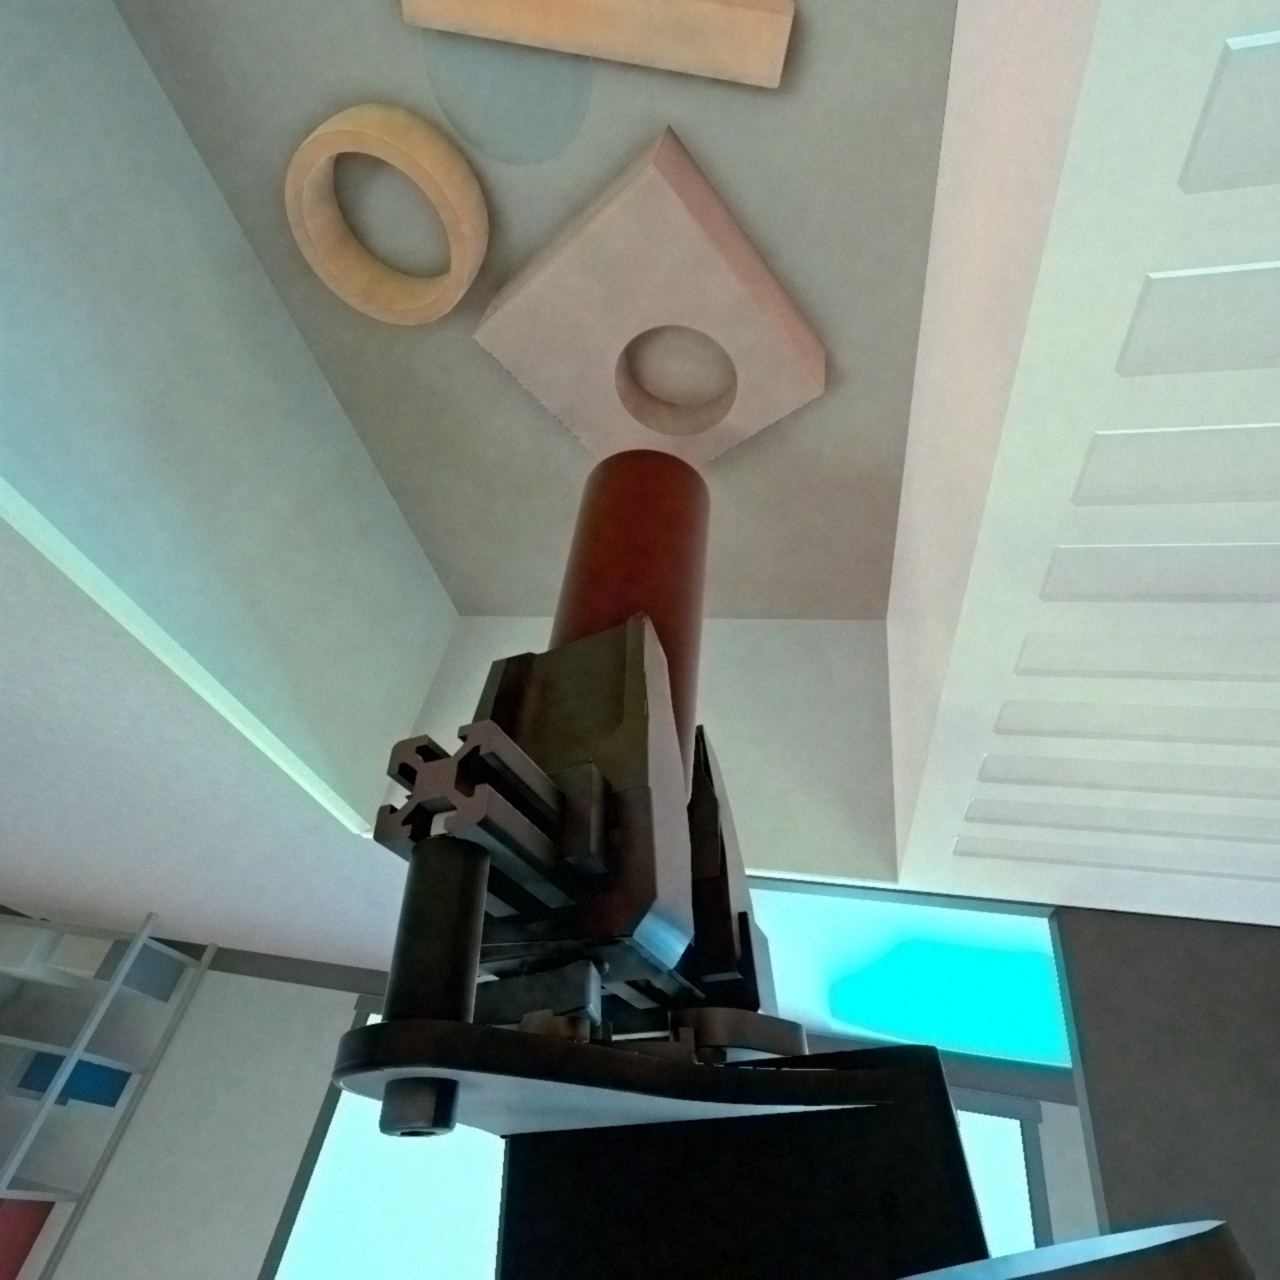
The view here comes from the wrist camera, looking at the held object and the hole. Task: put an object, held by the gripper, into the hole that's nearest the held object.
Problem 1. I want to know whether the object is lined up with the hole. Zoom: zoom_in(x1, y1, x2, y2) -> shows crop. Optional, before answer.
zoom_in(440, 190, 860, 610)
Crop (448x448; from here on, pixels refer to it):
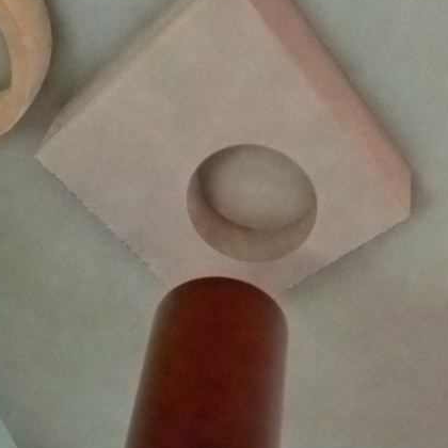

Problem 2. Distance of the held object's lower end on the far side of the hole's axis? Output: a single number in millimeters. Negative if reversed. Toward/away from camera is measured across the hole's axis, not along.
7.0

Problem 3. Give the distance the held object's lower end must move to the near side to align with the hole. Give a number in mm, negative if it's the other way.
7.0

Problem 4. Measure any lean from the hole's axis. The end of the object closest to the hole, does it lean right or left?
It leans left.
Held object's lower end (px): (220,329)
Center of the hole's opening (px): (251,207)
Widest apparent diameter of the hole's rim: 132 px
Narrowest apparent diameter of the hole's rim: 116 px
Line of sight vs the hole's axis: 33°
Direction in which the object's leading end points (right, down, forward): [0.11, -0.80, 0.59]
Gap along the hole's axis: 32.3 mm
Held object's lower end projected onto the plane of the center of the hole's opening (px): (244,234)
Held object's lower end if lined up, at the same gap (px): (227,303)
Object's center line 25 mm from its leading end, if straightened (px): (198,422)
